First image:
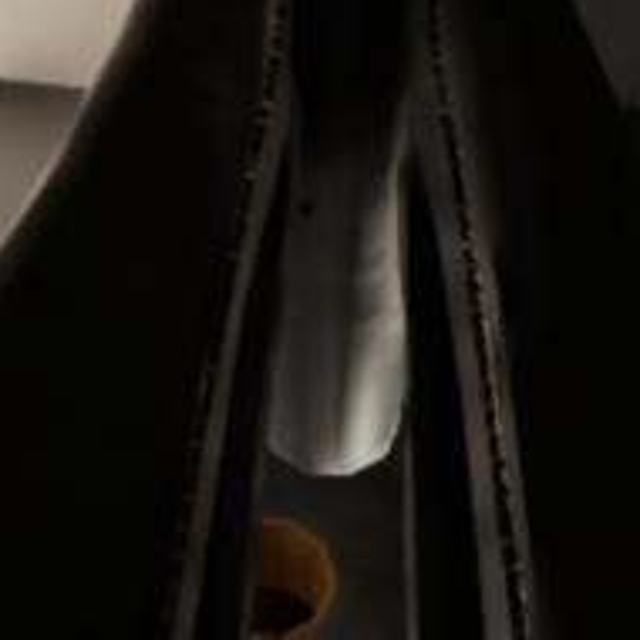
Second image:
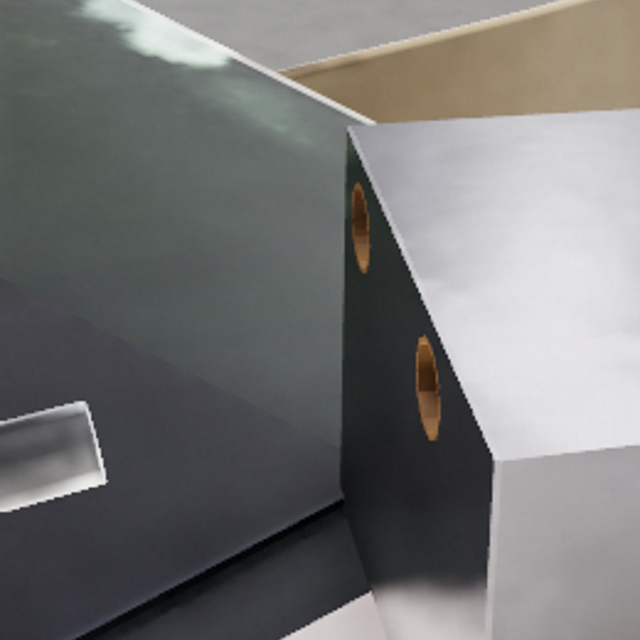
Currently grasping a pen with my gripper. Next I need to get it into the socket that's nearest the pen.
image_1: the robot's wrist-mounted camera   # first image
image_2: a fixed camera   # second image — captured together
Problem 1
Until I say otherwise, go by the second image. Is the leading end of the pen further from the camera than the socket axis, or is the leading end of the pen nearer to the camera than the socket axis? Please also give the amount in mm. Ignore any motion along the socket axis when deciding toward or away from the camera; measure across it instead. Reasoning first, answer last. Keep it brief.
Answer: Leading end at [95, 441], socket at [427, 388]
Gap along the axis ≈ 35.4 mm
Pushed straight in, it lands at [418, 406]
Its miss has a component of 11.0 px further from the camera
Scale that way ≈ 1.77 px/mm
Offset = 11.0 / 1.77 = 6.2 mm
Answer: Further, 6.2 mm

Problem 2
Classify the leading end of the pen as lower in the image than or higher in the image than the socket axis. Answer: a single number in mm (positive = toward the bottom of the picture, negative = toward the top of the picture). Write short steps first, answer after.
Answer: Leading end at [95, 441], socket at [427, 388]
Gap along the axis ≈ 35.4 mm
Pushed straight in, it lands at [418, 406]
Its miss has a component of 17.2 px toward the bottom of the picture
Scale that way ≈ 8.81 px/mm
Offset = 17.2 / 8.81 = 2.0 mm
Answer: +2.0

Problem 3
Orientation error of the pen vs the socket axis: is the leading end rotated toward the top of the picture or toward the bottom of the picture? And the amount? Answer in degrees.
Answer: Up, 10 degrees

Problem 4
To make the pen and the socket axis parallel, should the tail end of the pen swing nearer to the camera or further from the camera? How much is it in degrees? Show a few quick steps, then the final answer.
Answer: If it were straight, the pen would be seen about 87° from end-on
It's seen about 93° from end-on
Its tail end leans 93 - 87 = 6° further from the camera, so its leading end points nearer to the camera
Answer: Nearer, 6 degrees

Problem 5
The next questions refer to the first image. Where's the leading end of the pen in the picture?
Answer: [329, 419]

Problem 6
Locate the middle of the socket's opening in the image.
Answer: [264, 579]

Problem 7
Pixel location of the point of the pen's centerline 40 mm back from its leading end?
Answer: [350, 93]

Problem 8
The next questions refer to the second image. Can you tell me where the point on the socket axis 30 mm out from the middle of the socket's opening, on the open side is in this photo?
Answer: [150, 417]

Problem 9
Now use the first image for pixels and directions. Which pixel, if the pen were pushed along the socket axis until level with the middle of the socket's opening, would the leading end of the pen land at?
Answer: [316, 528]

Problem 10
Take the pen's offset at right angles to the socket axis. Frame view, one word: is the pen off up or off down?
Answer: up

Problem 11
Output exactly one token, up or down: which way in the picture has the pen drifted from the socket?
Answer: up
